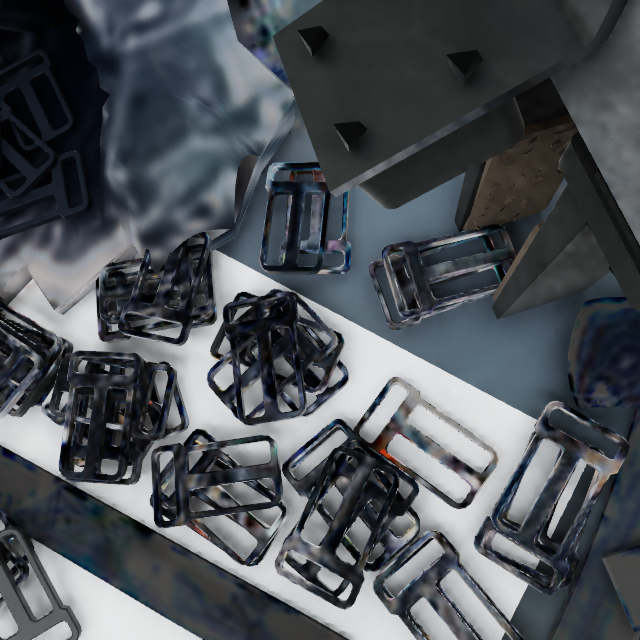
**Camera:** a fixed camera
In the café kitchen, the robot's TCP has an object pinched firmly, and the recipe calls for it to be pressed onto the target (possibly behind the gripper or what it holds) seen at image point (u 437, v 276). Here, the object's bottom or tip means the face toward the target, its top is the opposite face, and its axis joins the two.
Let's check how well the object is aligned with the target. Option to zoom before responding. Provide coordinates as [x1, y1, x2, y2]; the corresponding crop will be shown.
[310, 120, 640, 450]
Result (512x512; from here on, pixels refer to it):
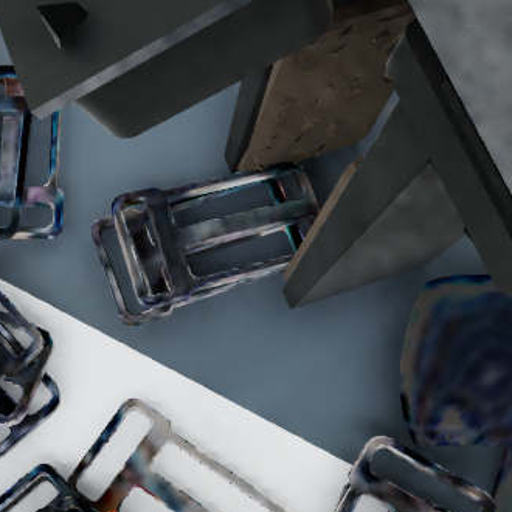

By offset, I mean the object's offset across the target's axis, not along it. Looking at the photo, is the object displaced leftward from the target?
No

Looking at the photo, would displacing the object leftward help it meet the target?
Yes

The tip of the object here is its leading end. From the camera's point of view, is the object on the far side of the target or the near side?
The far side

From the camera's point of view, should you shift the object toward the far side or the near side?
The near side

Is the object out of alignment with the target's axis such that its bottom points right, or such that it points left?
left

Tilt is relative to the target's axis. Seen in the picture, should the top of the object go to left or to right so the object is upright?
left
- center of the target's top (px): [198, 242]
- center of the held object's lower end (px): [220, 231]
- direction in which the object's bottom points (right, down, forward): [0.07, 0.30, 0.95]
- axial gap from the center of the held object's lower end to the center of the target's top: 2.0 mm
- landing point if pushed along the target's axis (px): [219, 235]
